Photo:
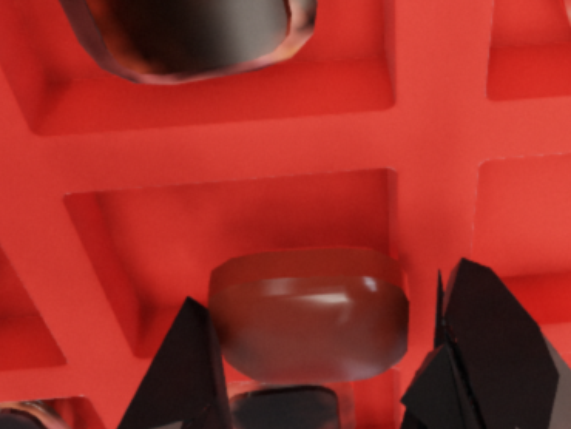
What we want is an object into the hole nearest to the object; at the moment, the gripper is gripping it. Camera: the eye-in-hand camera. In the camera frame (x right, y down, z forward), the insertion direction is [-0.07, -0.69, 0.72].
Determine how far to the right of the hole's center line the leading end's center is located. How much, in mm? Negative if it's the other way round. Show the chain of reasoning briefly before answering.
Leading end at x=311, y=294, hole at x=250, y=276
Gap along the axis ≈ 2.8 mm
Pushed straight in, it lands at x=309, y=280
Its miss has a component of 58.8 px to the right
Scale that way ≈ 5.72 px/mm
Offset = 58.8 / 5.72 = 10.3 mm
So: 10.3
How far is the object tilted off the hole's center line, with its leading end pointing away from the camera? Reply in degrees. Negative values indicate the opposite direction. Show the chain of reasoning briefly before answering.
If it were straight, the object would be seen about 58° from end-on
It's seen about 64° from end-on
Its back end leans 64 - 58 = 6° further from the camera, so its leading end points nearer to the camera
So: -6
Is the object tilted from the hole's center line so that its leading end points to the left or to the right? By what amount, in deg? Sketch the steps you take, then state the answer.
Leading end at x=311, y=294
10 mm back along its center line: x=312, y=349
If it were straight, that would be at x=315, y=346
The difference has a component of 3.0 px to the left
At about 6.01 px/mm, that's 3.0 / 6.01 = 0.5 mm
Its back end leans asin(0.5 / 10) = 3° that way, so its leading end points to the right
So: 3 deg right
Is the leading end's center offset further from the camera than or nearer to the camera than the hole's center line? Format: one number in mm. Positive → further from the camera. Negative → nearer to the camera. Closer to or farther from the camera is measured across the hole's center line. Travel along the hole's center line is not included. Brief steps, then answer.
Leading end at x=311, y=294, hole at x=250, y=276
Gap along the axis ≈ 2.8 mm
Pushed straight in, it lands at x=309, y=280
Its miss has a component of 8.4 px further from the camera
Scale that way ≈ 3.2 px/mm
Offset = 8.4 / 3.2 = 2.6 mm
So: 2.6
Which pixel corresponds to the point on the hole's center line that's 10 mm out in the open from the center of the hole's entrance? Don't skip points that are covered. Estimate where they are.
x=251, y=327
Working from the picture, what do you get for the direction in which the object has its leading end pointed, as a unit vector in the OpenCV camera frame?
[-0.02, -0.77, 0.64]
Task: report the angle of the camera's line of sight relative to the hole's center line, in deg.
57
